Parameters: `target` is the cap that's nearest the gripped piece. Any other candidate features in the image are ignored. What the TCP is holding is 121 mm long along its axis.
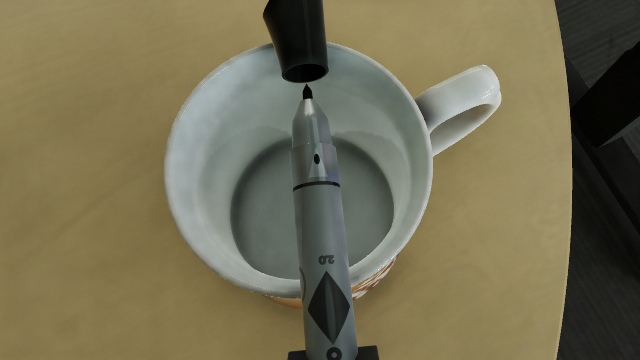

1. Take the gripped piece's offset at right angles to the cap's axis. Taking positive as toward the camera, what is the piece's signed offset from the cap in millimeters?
+1.6 mm
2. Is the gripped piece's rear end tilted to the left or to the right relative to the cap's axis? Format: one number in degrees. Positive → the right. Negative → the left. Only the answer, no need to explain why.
-1
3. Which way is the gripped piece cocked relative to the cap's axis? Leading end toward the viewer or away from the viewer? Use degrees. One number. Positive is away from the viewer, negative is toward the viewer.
1
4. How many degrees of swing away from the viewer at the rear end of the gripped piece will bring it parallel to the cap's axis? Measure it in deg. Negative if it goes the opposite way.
1
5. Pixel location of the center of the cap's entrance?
[305, 73]
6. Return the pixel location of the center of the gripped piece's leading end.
[306, 83]
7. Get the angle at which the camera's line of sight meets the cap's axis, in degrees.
64
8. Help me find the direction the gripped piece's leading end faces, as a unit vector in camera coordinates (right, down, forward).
[-0.09, -0.95, 0.28]
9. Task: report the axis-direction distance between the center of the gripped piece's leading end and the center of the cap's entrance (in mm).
4.5
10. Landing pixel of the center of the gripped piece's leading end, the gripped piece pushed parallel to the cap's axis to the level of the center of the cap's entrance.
[305, 71]
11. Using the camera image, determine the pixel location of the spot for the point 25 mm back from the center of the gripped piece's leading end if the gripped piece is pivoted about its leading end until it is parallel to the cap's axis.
[314, 154]
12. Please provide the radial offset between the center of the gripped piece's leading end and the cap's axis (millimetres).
1.6
